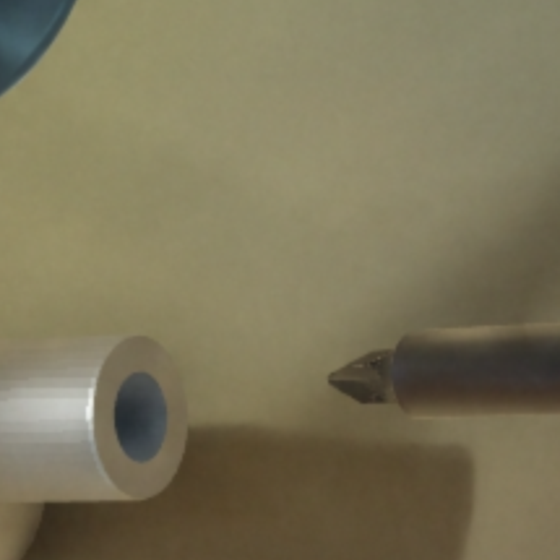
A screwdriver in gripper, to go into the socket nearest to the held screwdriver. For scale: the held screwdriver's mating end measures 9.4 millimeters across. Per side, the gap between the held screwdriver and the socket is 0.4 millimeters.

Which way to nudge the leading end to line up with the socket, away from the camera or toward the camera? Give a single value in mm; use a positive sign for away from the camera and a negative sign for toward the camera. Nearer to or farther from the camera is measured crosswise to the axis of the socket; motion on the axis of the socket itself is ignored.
6.7
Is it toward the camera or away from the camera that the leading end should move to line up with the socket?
away
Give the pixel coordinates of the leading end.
(329, 378)
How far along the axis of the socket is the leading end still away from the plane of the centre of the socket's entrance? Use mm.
29.8 mm
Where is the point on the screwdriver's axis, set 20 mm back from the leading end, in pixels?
(483, 371)
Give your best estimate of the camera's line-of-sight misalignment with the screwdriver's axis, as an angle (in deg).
53°
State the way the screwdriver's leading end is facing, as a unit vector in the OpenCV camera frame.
[-0.80, 0.07, 0.60]
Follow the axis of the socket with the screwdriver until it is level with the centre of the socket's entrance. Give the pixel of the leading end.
(104, 385)
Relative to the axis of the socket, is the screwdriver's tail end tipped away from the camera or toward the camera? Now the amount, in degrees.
toward, 4°
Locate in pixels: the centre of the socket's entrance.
(141, 417)
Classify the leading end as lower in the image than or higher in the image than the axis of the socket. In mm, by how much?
higher, 3.6 mm
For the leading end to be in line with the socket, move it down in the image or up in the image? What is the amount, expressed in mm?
down, 3.6 mm
